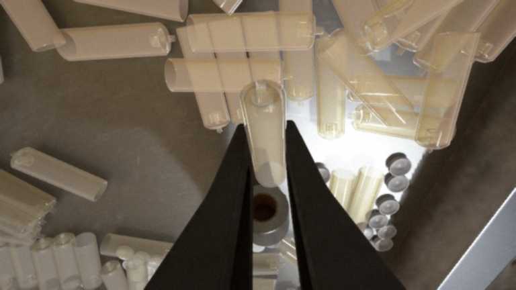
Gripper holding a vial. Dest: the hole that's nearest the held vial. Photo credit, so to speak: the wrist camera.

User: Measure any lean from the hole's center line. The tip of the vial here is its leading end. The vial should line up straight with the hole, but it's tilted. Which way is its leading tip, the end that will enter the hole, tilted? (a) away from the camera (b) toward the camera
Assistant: a
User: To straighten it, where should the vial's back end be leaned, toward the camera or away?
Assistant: It should be leaned away from the camera.
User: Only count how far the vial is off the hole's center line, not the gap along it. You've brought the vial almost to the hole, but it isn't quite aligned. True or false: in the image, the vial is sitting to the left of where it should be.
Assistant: False
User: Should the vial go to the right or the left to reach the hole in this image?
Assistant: The left
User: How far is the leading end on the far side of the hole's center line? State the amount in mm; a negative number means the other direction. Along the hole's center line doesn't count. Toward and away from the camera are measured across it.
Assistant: 3
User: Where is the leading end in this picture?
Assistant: [270, 173]
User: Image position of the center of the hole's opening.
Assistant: [262, 207]
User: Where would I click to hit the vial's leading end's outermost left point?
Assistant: [255, 175]
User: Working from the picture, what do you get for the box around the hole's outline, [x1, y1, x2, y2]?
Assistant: [248, 194, 276, 220]
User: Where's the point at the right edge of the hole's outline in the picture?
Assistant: [276, 204]
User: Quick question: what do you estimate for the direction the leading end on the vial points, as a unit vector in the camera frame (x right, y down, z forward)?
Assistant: [0.10, 0.57, 0.81]
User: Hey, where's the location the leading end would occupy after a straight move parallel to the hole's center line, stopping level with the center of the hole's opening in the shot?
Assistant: [273, 199]
